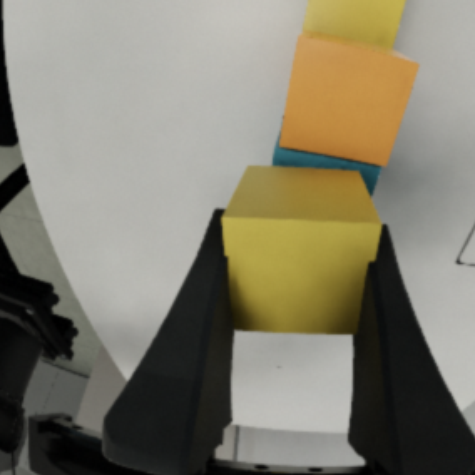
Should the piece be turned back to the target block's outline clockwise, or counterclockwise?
clockwise

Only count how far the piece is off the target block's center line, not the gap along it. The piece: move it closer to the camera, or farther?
Closer

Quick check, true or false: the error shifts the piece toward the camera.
False

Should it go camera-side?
Yes.

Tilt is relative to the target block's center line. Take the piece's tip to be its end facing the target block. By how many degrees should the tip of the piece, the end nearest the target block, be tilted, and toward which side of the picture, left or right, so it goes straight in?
2° to the right

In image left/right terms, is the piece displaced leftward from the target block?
Yes

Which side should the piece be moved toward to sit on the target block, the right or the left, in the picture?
right

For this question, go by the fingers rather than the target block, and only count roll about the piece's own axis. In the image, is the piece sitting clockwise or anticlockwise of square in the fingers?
anticlockwise

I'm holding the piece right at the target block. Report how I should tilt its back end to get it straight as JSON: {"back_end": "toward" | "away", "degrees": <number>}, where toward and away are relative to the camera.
{"back_end": "away", "degrees": 9}

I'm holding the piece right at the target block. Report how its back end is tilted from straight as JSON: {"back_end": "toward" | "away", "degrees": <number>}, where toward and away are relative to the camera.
{"back_end": "toward", "degrees": 9}
